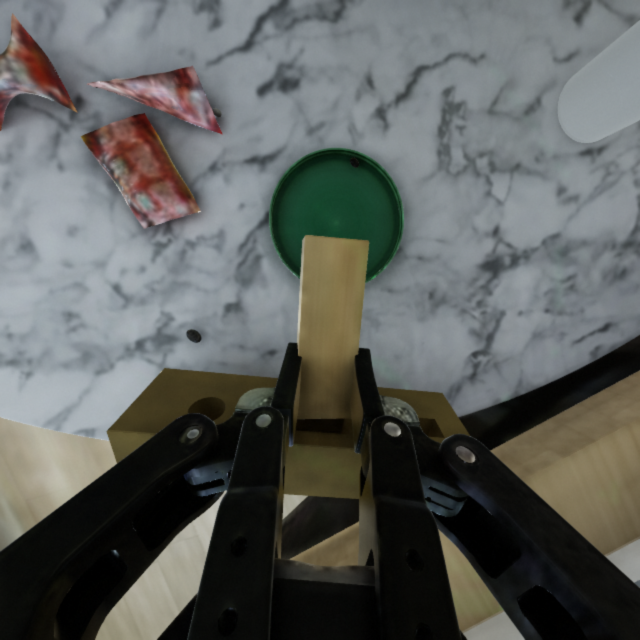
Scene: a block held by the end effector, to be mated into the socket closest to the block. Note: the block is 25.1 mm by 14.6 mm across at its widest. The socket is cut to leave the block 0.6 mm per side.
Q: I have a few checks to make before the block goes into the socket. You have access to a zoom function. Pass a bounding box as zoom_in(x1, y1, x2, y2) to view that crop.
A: zoom_in(160, 190, 430, 460)
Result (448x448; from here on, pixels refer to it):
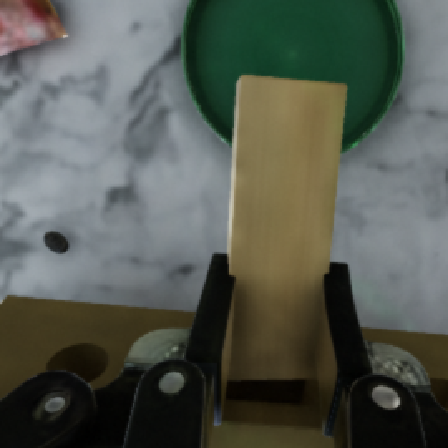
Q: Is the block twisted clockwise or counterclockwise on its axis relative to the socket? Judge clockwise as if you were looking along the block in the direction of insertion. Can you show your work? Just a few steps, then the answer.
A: Across its leading end, its midline runs from x=222, y=366 to x=311, y=365
Matched to the socket, that would run from x=222, y=363 to x=312, y=367
So it's rolled about 6° counterclockwise
Answer: counterclockwise
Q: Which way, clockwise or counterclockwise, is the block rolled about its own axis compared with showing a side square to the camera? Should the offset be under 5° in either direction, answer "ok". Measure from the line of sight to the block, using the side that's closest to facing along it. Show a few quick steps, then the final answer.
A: Across its leading end, its midline runs from x=222, y=366 to x=311, y=365
Square to the camera, that would run from x=223, y=361 to x=313, y=369
So it's rolled about 10° counterclockwise
Answer: counterclockwise
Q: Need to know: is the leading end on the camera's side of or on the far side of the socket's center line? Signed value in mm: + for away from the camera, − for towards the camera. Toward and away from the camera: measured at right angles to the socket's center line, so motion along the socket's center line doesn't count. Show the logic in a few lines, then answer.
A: Leading end at x=267, y=365, socket at x=266, y=379
Gap along the axis ≈ 4.3 mm
Pushed straight in, it lands at x=266, y=377
Its miss has a component of 1.7 px away from the camera
Scale that way ≈ 2.71 px/mm
Offset = 1.7 / 2.71 = 0.6 mm
Answer: +0.6
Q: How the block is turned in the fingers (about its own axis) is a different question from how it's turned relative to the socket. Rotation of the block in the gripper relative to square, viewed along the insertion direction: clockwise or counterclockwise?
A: Counterclockwise
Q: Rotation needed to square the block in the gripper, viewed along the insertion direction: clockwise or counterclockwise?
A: Clockwise
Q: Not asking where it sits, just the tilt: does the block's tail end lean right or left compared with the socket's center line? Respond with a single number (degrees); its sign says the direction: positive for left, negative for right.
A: +4
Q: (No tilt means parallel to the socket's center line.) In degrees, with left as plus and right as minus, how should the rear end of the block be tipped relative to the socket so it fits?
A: -4°
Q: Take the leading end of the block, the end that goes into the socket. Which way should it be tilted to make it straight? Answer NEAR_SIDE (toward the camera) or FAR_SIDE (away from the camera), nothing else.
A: FAR_SIDE
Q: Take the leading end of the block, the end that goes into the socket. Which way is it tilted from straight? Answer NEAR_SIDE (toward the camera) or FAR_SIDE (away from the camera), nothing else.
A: NEAR_SIDE
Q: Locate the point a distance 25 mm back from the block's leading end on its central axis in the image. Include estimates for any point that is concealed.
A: x=274, y=279
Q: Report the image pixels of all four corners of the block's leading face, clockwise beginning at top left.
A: x=221, y=352, x=305, y=352, x=318, y=380, x=223, y=381
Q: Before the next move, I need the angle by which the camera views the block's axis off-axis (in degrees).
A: 60
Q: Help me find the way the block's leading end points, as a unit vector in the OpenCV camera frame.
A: [-0.07, 0.98, 0.18]
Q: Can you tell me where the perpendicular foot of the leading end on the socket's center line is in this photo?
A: x=267, y=367
